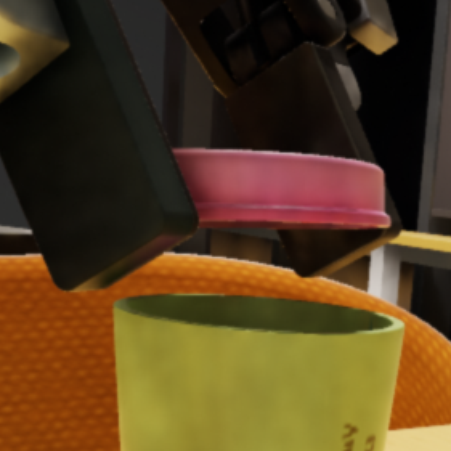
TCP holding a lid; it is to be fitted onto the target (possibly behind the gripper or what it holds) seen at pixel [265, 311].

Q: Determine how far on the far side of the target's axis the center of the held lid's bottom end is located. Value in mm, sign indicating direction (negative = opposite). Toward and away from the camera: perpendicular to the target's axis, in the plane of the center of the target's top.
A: 4.5
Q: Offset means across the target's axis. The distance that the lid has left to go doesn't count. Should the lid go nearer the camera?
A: Yes
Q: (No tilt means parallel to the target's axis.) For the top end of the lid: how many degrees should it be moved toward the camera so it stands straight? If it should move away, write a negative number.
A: +3°
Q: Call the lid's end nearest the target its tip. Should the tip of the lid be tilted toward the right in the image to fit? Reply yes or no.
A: no
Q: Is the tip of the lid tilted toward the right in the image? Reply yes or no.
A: yes
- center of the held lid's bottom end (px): (237,224)
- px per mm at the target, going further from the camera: 0.8
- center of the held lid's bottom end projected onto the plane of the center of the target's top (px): (232,305)
